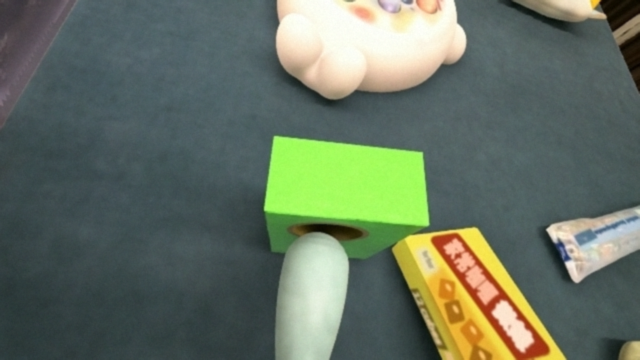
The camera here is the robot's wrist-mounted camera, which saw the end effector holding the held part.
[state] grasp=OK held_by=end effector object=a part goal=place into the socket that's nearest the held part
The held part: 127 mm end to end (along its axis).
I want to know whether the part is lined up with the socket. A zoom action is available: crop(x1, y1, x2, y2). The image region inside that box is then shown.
crop(220, 120, 450, 350)
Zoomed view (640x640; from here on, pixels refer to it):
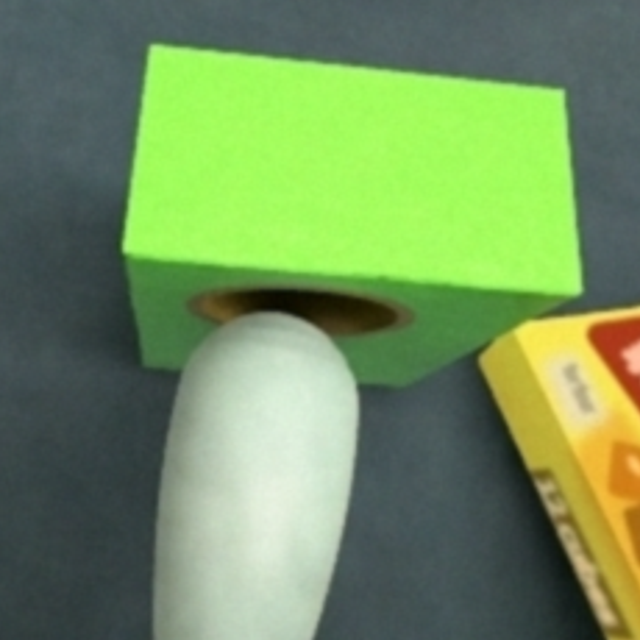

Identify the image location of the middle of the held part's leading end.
[281, 317]

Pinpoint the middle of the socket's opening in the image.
[300, 314]

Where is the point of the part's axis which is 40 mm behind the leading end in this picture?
[244, 551]

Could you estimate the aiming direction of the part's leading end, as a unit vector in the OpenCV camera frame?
[0.15, -0.85, 0.51]

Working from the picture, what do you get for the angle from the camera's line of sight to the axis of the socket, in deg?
77°

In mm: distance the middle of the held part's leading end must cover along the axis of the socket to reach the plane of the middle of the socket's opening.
1 mm

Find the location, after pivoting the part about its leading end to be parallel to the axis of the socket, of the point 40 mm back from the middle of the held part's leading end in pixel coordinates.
[268, 555]

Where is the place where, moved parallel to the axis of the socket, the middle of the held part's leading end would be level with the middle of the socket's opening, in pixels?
[281, 313]

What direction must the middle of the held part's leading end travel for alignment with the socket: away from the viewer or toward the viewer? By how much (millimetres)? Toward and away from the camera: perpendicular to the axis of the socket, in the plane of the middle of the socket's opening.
Hard to tell from this view: probably between 7 mm toward and 3 mm away. I'd look again from closer, or from another side.

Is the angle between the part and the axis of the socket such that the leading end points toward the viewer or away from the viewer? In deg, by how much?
away, 8°

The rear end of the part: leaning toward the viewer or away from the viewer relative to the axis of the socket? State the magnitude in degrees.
toward, 8°

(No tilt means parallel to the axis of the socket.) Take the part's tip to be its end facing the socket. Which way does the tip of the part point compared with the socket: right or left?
Right

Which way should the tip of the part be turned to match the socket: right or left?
Left
